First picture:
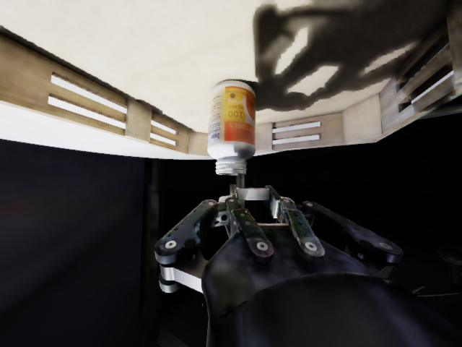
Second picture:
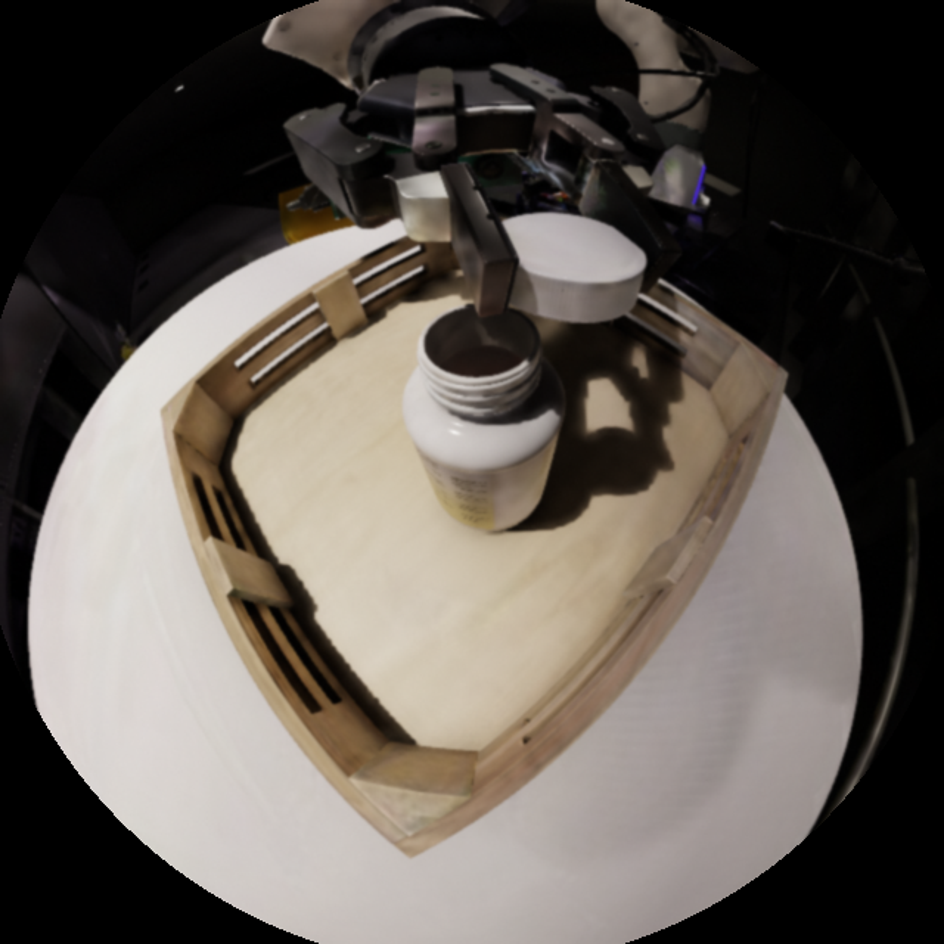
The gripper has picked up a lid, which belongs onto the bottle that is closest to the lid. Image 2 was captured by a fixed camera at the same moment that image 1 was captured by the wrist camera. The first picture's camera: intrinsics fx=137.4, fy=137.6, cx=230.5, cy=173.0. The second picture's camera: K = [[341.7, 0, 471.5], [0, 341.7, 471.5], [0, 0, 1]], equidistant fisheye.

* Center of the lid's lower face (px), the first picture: (251, 188)
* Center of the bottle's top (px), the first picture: (231, 174)
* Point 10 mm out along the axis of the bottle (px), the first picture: (231, 182)
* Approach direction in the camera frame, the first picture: [0.01, -1.00, 0.08]
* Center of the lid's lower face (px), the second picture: (563, 277)
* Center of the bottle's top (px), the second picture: (479, 337)
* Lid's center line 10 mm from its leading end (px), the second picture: (567, 245)
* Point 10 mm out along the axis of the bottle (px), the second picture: (476, 309)
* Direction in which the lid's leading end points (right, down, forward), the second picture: [0.08, 0.43, 0.90]
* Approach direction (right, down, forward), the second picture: [0.07, 0.45, 0.89]
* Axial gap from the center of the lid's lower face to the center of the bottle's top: 1.61 cm
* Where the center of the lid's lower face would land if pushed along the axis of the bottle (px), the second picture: (557, 322)
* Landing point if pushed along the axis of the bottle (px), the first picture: (251, 174)

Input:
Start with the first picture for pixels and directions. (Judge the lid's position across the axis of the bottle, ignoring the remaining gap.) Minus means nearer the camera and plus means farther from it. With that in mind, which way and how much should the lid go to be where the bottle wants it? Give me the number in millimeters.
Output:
-3.4 mm

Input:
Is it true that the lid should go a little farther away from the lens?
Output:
No

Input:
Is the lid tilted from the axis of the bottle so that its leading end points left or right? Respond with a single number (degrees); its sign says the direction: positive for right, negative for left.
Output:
1

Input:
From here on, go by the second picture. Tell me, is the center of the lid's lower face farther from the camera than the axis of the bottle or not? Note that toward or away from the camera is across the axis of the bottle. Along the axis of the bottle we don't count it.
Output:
Yes

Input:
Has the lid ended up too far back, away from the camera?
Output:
Yes
